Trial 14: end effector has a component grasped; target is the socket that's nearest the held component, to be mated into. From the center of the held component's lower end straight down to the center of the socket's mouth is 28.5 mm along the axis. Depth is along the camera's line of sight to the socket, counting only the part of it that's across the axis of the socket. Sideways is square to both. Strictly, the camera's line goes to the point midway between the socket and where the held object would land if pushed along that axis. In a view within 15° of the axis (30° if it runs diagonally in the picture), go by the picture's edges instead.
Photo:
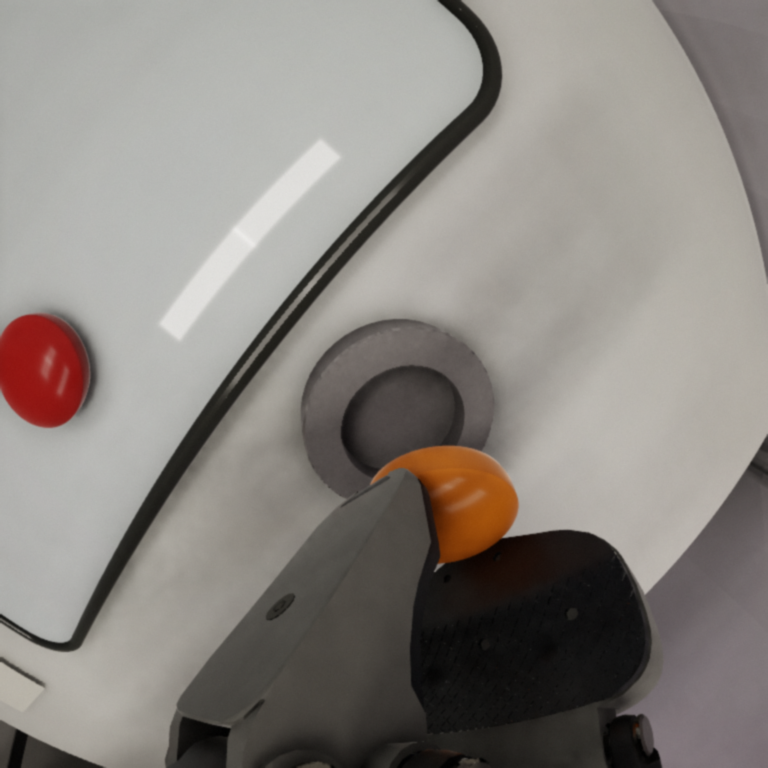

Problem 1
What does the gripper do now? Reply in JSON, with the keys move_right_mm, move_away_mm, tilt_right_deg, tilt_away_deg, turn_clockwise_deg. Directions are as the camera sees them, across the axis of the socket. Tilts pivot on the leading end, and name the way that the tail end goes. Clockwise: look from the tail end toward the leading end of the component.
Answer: {"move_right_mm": 2.3, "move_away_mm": -0.4, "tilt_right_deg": 19, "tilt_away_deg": -6, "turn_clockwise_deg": 0}
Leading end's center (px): (438, 496)
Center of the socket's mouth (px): (405, 427)
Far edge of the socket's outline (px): (432, 470)
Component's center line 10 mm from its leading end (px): (443, 537)
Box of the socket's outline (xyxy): [341, 365, 464, 481]
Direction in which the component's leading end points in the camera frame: [-0.01, -0.57, 0.82]
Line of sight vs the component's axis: 52°
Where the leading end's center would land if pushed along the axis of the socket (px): (398, 433)
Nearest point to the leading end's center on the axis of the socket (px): (447, 488)
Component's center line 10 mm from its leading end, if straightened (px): (457, 526)
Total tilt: 20°
